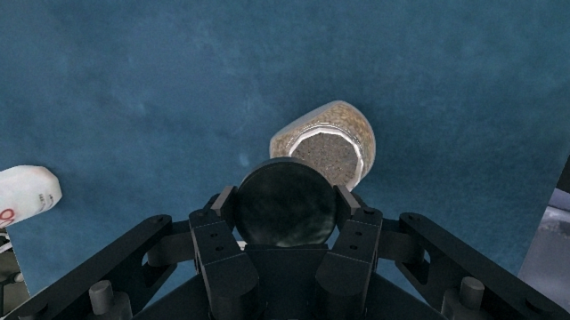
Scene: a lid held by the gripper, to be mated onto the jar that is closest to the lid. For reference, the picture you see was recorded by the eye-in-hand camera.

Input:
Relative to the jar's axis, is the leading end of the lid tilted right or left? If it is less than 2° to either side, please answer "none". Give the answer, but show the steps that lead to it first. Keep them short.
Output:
Leading end at [285, 203]
10 mm back along its center line: [285, 210]
If it were straight, that would be at [283, 211]
The difference has a component of 1.7 px right
At about 1.63 px/mm, that's 1.7 / 1.63 = 1.0 mm
Its back end leans asin(1.0 / 10) = 6° that way, so its leading end points left
Answer: left
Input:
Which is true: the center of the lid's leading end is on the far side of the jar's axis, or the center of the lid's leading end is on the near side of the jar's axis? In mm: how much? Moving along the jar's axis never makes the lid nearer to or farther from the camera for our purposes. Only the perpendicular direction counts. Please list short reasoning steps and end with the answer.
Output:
Leading end at [285, 203], jar at [324, 168]
Gap along the axis ≈ 30.0 mm
Pushed straight on, it lands at [288, 185]
Its miss has a component of 18.1 px to the far side
Scale that way ≈ 1.23 px/mm
Offset = 18.1 / 1.23 = 14.7 mm
Answer: 14.7 mm to the far side
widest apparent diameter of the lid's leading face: 96 px
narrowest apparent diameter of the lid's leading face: 89 px
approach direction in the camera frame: [0.09, -0.30, 0.95]
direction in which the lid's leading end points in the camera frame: [-0.01, -0.23, 0.97]
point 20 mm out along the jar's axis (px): [326, 178]
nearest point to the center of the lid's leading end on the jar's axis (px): [327, 183]
